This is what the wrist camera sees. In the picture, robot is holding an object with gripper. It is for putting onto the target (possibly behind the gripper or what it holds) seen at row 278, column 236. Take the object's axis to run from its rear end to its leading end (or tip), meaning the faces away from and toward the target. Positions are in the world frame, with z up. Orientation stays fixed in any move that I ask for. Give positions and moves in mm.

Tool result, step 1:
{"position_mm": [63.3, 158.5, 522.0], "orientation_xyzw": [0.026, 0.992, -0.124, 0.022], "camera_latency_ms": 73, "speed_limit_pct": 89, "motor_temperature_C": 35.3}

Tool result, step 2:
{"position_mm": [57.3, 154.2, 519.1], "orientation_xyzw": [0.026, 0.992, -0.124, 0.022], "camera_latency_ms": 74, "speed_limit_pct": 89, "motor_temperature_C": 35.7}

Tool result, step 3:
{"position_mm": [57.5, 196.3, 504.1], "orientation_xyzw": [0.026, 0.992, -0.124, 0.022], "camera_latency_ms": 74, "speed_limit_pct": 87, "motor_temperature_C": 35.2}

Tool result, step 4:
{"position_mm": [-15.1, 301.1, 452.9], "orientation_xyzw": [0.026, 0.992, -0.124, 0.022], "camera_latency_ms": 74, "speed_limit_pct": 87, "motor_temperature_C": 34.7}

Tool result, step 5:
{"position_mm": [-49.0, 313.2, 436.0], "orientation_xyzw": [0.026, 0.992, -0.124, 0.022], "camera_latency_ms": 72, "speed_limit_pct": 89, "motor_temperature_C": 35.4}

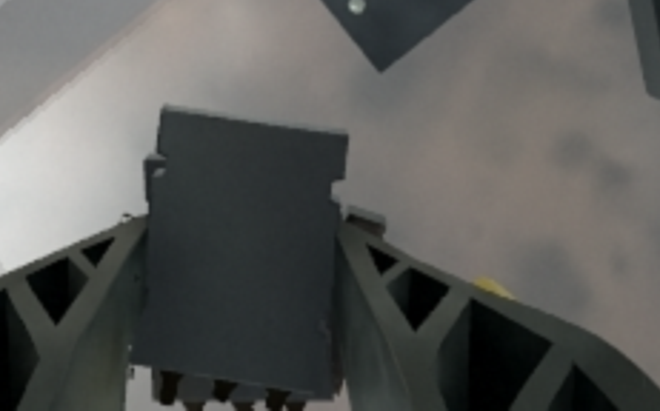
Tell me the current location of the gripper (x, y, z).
[-49.0, 313.2, 436.0]
